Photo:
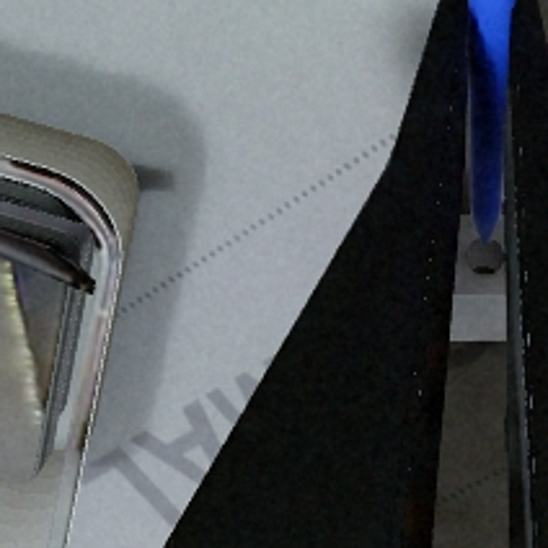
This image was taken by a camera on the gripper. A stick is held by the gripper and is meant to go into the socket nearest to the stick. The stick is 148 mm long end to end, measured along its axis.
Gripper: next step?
It's lined up and straight, so push it straight in.

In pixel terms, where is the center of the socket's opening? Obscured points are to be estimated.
[484, 255]

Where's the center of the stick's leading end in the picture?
[485, 239]

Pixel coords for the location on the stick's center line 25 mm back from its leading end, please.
[486, 182]

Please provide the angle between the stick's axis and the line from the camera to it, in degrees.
23

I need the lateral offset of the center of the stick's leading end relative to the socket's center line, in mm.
0
